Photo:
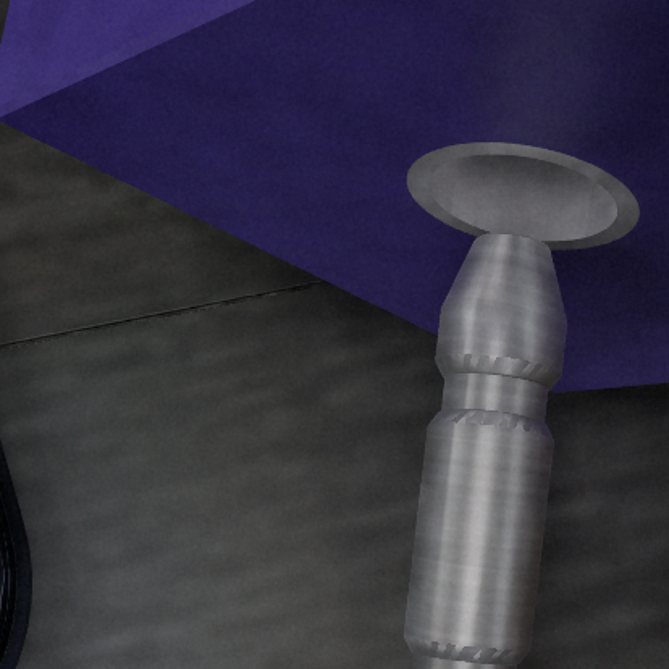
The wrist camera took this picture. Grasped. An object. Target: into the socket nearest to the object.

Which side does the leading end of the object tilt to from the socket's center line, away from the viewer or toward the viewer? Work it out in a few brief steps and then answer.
If it were straight, the object would be seen about 68° from end-on
It's seen about 74° from end-on
Its rear end leans 74 - 68 = 6° away from the viewer, so its leading end points toward the viewer
=> Toward
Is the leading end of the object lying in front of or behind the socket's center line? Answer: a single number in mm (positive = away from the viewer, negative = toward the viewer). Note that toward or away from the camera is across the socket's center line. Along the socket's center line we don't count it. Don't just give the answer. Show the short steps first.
Leading end at (512, 243), socket at (522, 200)
Gap along the axis ≈ 3.4 mm
Pushed straight in, it lands at (518, 208)
Its miss has a component of 8.7 px away from the viewer
Scale that way ≈ 4.52 px/mm
Offset = 8.7 / 4.52 = 1.9 mm
=> +1.9
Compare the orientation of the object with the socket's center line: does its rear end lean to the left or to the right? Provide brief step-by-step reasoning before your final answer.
Leading end at (512, 243)
30 mm back along its center line: (476, 559)
If it were straight, that would be at (464, 554)
The difference has a component of 13.1 px to the right
At about 10.8 px/mm, that's 13.1 / 10.8 = 1.2 mm
Its rear end leans asin(1.2 / 30) = 2° that way, so its leading end points to the left
=> Right
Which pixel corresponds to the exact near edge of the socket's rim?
(529, 157)
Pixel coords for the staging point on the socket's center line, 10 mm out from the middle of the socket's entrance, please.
(506, 303)
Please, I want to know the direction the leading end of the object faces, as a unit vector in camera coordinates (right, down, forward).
[0.11, -0.99, 0.01]
